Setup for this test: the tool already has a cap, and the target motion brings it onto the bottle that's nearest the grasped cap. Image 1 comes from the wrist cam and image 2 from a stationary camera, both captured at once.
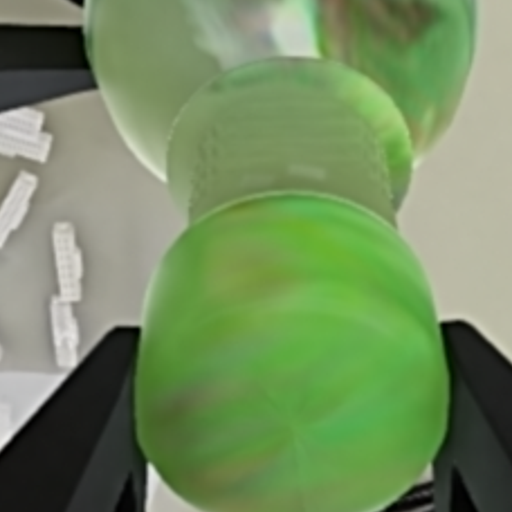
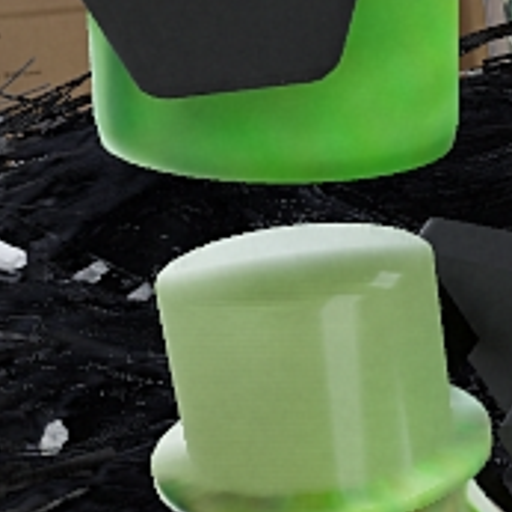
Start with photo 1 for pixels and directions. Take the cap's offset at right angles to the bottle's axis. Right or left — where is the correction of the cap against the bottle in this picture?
Right
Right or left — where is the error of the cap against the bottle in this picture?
Left
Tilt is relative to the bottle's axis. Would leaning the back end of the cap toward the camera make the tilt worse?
Yes
